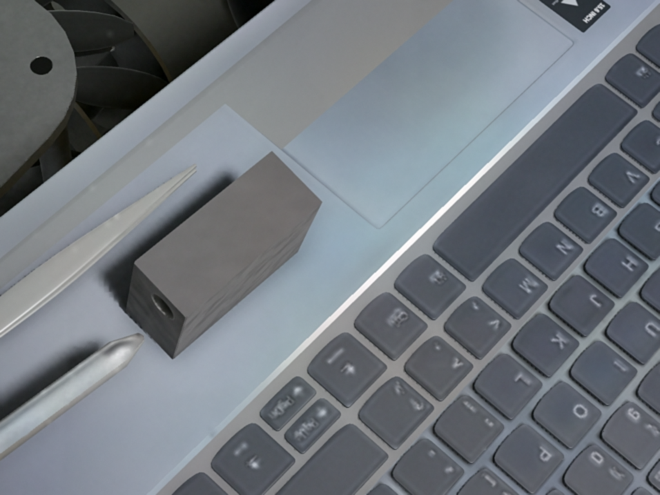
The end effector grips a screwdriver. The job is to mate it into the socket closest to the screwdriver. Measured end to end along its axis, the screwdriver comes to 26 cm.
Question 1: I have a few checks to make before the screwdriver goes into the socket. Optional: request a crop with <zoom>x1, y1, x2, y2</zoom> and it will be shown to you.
<zoom>60, 250, 280, 470</zoom>
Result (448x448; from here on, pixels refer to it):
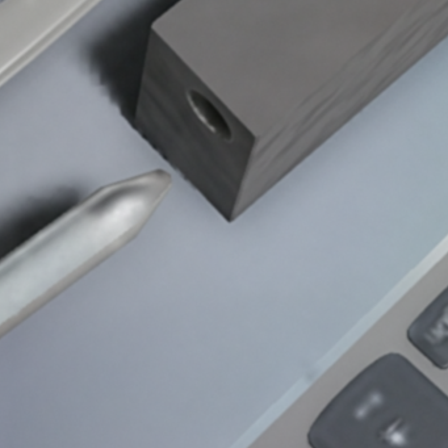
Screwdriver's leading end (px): [170, 174]
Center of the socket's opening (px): [209, 115]
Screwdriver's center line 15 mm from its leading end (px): [81, 239]
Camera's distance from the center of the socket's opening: 34.3 cm
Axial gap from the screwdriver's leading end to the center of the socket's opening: 12 mm
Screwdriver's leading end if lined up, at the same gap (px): [142, 171]
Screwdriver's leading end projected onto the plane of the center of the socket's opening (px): [238, 116]

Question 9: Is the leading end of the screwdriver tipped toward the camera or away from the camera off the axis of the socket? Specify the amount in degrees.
11° away

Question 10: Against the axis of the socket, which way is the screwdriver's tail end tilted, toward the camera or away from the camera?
Toward

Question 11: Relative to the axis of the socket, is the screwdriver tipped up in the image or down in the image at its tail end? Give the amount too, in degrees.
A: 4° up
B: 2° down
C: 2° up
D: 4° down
A

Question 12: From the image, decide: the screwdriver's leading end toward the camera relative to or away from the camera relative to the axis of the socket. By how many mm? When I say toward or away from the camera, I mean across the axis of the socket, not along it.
10 mm toward

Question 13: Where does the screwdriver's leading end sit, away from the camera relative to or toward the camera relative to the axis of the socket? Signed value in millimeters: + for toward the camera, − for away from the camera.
10
